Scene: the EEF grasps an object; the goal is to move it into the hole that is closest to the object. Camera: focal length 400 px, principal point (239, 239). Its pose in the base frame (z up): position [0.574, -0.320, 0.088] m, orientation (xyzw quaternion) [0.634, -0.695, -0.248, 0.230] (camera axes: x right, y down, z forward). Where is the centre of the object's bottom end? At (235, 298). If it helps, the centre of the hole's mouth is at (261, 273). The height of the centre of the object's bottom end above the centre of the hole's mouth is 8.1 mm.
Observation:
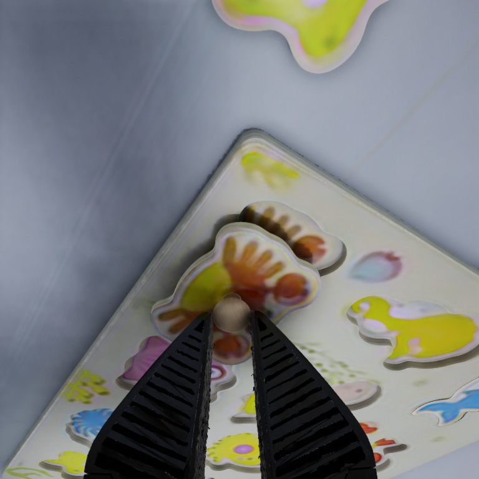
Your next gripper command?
Tilt the object's rear end 8 deg away from the camera, pivoting on its leading end. Roll it 3 deg counterclockwise, as seen from its rear end. Shift the object 10.0 mm right and 4.3 mm toward the camera. Then guide it straight in.
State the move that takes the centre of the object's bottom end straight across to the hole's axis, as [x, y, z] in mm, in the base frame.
[3.7, -10.2, 0.0]
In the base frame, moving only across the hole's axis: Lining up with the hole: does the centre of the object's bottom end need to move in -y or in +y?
-y
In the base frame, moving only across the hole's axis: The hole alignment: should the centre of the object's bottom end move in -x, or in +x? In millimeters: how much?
+x, 3.7 mm
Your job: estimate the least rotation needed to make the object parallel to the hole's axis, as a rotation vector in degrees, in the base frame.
[-1, -8, 0]
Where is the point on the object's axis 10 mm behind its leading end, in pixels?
(235, 316)
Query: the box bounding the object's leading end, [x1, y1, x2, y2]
[152, 221, 320, 358]
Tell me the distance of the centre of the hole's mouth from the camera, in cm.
15.1 cm
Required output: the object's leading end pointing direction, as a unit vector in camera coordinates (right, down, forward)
[-0.02, -0.53, 0.85]
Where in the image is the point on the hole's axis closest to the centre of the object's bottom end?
(262, 289)
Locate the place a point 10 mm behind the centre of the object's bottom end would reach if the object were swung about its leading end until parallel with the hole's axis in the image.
(234, 319)
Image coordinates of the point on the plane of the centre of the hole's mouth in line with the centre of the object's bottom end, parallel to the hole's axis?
(235, 282)
